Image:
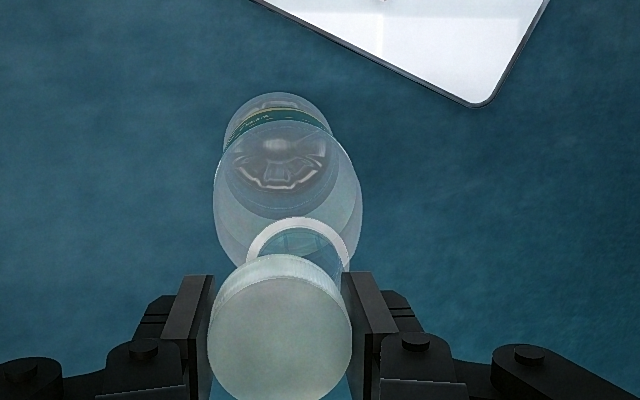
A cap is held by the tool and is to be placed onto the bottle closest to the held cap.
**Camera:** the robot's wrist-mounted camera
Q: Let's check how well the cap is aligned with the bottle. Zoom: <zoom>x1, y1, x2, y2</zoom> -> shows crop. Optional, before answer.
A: <zoom>140, 140, 400, 400</zoom>
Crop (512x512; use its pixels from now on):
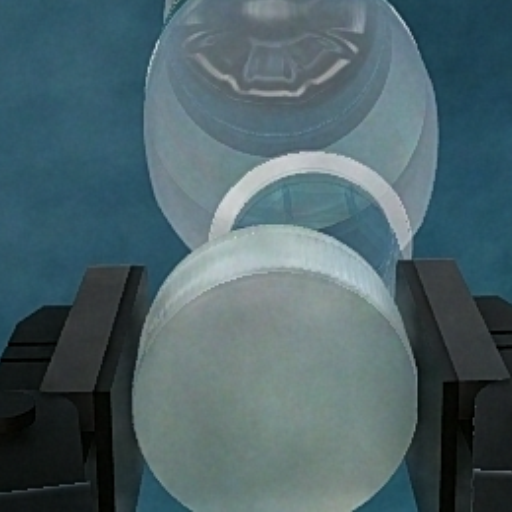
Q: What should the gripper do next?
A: Swing the cap's rear end 2 degrees farther from the camera, pivoting on its leading end. Move the cap 6.4 mm right and 4.5 mm farther from the camera. Then slide it straight on.
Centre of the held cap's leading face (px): [273, 345]
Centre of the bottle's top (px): [317, 294]
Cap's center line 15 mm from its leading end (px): [276, 400]
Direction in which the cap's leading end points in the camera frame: [-0.09, -0.23, 0.97]
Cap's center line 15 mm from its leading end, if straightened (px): [276, 405]
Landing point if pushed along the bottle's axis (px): [268, 269]
